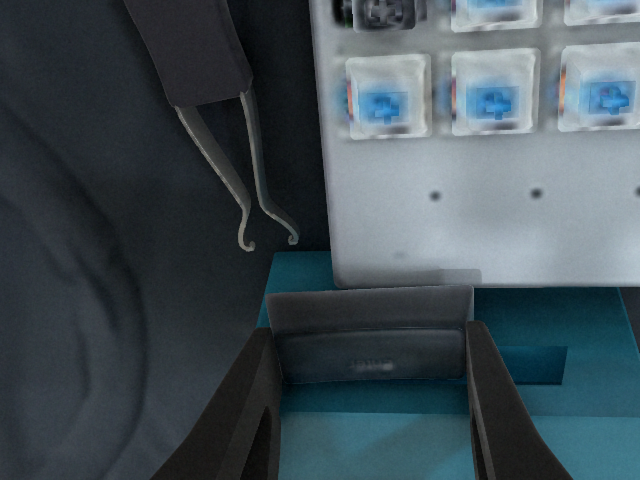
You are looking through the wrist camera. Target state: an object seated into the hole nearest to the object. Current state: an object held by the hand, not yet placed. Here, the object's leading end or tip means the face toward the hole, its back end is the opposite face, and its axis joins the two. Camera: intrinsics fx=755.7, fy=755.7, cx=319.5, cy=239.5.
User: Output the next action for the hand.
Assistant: Move the object 18.5 mm right and 2.2 mm away from the camera. Then guide it straight in.
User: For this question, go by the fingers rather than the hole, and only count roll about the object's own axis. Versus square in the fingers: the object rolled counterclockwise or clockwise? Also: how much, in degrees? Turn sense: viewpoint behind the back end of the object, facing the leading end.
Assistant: Counterclockwise, 1 deg
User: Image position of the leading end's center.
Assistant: x=373, y=370
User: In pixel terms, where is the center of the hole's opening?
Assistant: x=463, y=364
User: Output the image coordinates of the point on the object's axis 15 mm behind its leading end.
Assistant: x=367, y=316
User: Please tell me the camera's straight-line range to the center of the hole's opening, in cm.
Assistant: 16.2 cm
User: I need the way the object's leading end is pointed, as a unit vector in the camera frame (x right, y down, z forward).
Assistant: [0.12, 0.81, 0.57]
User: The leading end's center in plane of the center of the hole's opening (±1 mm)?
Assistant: Yes
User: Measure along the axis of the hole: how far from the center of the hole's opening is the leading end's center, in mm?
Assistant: 1.0 mm
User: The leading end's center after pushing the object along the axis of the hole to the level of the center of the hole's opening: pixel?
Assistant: x=373, y=373
